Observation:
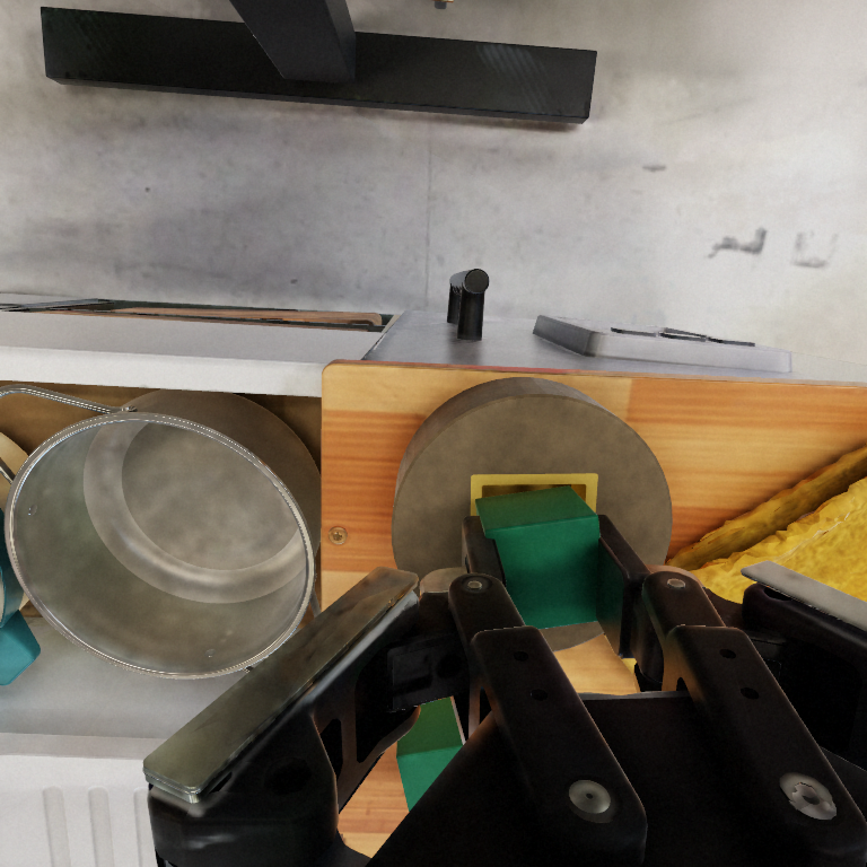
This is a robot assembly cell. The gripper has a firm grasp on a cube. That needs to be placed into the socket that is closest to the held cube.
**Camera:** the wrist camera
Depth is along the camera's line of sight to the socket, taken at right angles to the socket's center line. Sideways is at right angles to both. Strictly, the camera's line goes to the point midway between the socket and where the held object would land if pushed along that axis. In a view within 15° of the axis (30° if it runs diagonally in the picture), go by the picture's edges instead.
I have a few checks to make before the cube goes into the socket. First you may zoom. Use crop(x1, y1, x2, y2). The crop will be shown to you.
crop(420, 430, 620, 630)
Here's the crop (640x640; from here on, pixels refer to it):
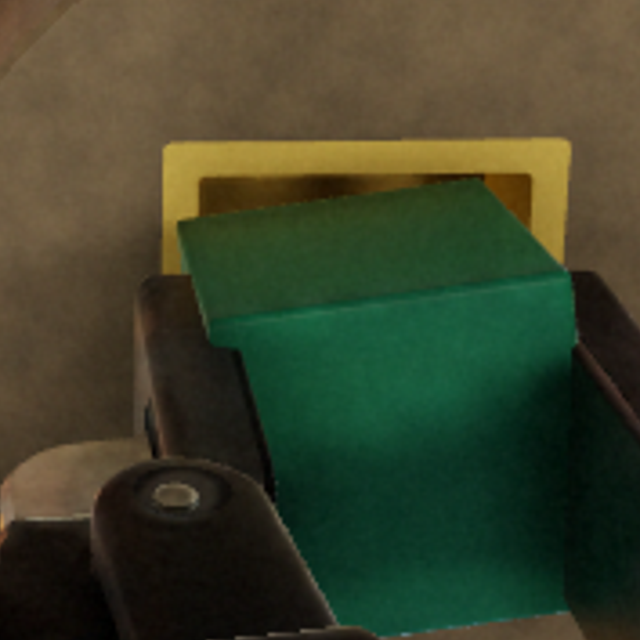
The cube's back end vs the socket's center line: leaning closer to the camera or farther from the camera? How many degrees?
4° closer
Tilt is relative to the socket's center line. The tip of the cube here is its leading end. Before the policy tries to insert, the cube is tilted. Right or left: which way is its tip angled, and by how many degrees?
Left, 2 degrees
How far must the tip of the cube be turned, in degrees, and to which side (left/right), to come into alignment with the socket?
2 degrees, right
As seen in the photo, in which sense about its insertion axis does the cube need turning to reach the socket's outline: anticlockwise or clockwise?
clockwise
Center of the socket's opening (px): (359, 329)
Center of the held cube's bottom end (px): (344, 343)
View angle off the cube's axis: 22°
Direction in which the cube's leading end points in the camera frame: [-0.02, -0.18, 0.98]
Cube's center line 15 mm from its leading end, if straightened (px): (373, 415)
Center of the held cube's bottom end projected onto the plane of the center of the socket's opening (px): (341, 335)
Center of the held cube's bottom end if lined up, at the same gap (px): (363, 337)
